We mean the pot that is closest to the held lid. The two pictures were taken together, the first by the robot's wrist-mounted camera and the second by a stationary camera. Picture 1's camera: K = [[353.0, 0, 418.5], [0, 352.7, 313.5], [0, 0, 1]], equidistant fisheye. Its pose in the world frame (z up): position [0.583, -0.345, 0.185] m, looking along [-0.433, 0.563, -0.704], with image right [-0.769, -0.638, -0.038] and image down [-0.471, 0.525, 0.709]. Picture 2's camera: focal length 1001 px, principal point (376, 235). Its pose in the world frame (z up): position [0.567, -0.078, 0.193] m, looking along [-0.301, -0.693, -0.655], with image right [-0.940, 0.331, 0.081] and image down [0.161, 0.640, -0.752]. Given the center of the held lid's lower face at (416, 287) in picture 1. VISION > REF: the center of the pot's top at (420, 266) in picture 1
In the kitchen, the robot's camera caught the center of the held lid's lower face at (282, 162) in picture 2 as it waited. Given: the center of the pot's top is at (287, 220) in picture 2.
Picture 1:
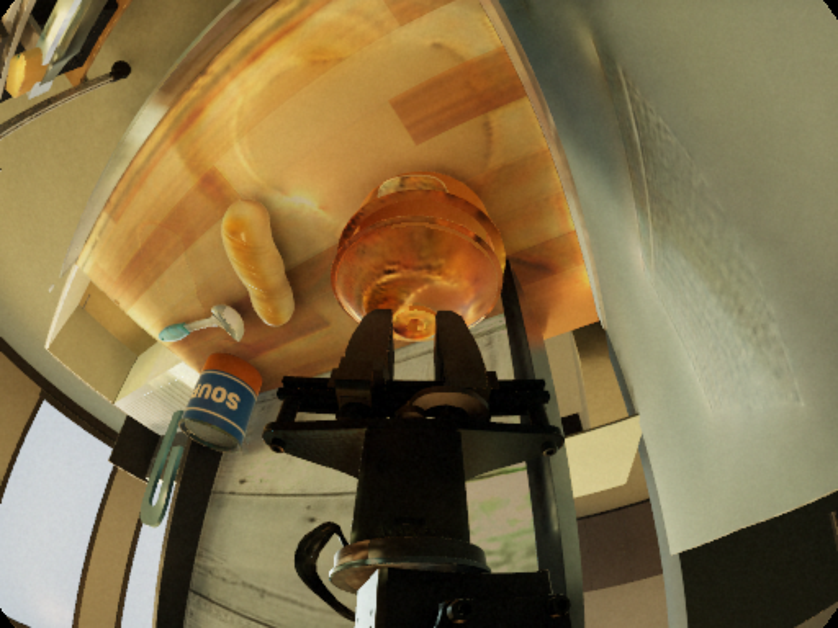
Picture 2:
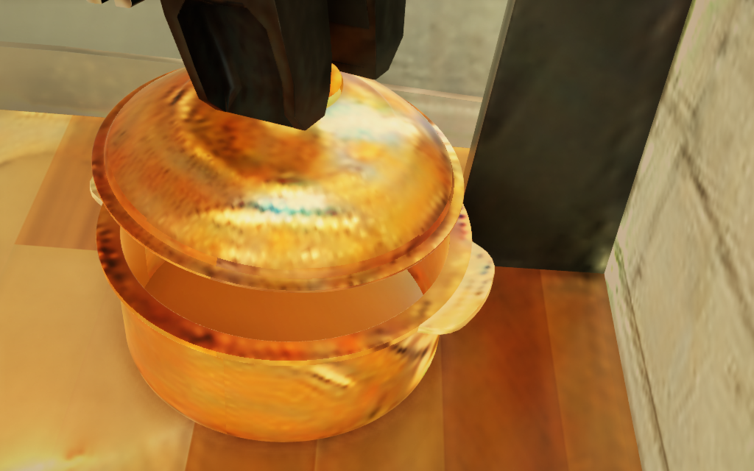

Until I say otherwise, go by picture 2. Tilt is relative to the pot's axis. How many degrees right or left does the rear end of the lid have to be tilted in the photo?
4° left.
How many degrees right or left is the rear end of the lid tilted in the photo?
4° right.
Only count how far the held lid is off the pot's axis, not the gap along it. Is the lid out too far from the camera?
No
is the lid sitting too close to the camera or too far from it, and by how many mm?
too close to the camera, 0.7 mm
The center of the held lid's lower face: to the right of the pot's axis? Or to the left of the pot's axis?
left
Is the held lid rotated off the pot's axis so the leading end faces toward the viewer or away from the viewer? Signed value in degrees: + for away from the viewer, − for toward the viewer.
+1
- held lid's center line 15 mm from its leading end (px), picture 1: (415, 310)
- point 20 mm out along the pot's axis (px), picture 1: (418, 291)
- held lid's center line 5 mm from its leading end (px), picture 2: (284, 144)
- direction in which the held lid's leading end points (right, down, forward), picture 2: [-0.15, 0.74, 0.66]
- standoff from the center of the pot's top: 18.1 mm
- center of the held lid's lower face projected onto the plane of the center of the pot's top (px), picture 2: (281, 222)
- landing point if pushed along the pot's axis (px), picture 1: (417, 265)
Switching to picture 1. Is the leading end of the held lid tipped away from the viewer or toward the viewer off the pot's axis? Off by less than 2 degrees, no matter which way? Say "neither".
toward
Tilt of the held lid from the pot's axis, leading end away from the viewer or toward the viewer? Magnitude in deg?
4 degrees toward
